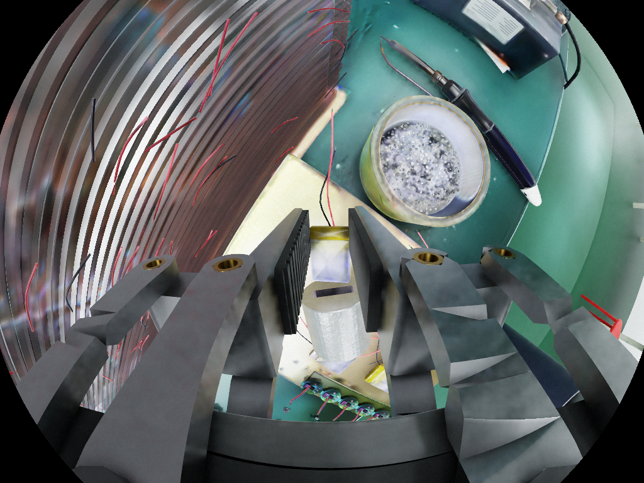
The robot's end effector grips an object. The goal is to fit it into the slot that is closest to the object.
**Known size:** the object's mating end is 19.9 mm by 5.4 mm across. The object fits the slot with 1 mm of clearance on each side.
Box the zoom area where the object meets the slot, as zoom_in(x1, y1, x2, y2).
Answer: zoom_in(200, 120, 410, 330)
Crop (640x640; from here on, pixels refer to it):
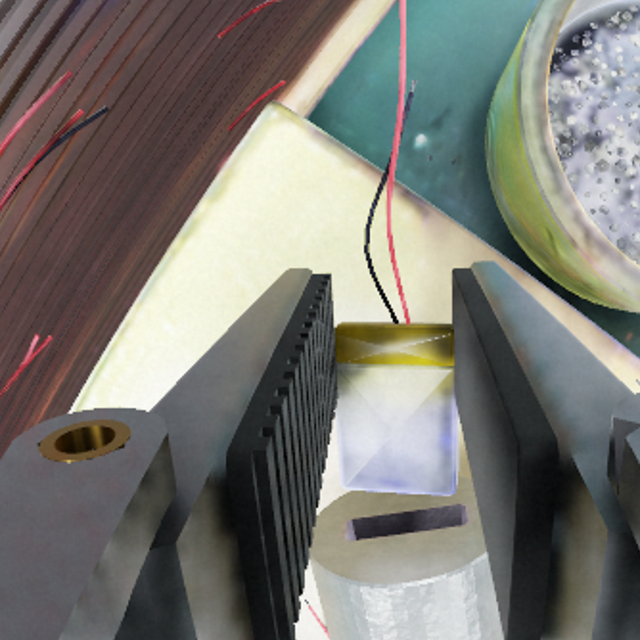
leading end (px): (399, 487)
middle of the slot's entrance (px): (406, 522)
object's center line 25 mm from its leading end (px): (395, 349)
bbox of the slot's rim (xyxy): [345, 503, 469, 541]
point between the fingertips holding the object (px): (393, 334)
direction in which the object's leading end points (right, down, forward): [0.04, 0.94, 0.34]
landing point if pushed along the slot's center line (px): (406, 526)
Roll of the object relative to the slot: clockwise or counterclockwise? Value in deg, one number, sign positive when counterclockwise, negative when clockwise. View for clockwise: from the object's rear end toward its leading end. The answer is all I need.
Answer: -11
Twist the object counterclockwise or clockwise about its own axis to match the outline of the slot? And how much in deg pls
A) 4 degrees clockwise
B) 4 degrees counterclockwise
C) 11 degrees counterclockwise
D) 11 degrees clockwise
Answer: C
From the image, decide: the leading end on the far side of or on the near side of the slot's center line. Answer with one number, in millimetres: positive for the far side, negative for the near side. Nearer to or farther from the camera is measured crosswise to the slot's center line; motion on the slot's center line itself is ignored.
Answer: -1.5
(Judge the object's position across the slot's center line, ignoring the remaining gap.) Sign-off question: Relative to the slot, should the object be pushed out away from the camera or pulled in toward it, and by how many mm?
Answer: Out away from the camera, 1.5 mm
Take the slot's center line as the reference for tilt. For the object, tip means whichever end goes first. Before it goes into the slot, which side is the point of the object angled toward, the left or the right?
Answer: It's angled toward the left.
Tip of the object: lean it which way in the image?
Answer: Right
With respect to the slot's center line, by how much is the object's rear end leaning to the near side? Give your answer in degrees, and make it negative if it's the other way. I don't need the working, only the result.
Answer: +1
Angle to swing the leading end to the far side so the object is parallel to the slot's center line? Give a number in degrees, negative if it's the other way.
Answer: -1
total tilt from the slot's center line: 7 degrees
